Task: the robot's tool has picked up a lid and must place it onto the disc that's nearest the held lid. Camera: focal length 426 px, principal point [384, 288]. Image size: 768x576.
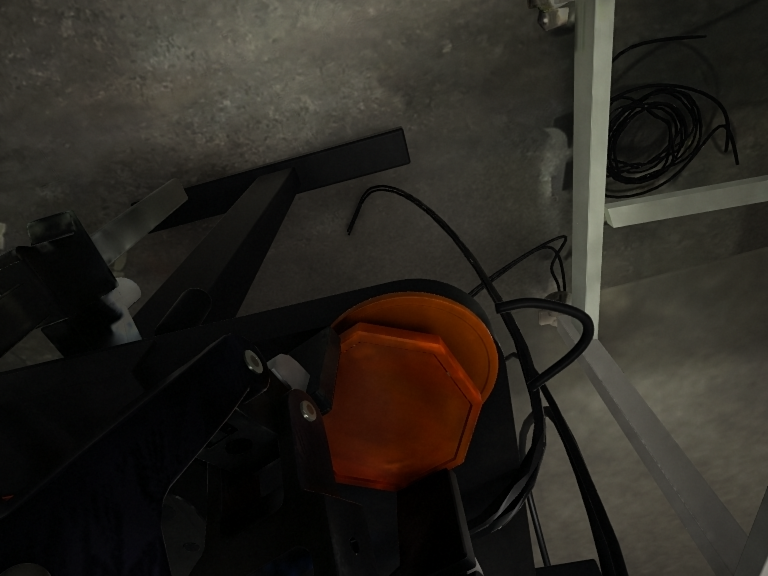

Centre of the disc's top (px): [406, 375]
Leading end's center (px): [382, 406]
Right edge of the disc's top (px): [498, 369]
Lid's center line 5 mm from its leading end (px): [382, 416]
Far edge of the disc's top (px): [409, 438]
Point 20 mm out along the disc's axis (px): [410, 417]
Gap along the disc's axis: 8.4 mm
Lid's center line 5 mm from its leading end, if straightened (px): [383, 417]
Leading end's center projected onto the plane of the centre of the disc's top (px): [382, 389]
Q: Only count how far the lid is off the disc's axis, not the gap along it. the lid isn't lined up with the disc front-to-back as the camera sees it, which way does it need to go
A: forward, toward the camera
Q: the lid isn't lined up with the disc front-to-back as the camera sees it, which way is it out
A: back, away from the camera
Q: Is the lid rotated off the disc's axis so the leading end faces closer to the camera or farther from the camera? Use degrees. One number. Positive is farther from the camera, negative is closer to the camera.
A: 7
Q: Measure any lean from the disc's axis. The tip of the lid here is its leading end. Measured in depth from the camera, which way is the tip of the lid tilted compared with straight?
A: Away from the camera
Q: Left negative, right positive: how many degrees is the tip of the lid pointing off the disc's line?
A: 3°
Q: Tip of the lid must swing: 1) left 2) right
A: 1
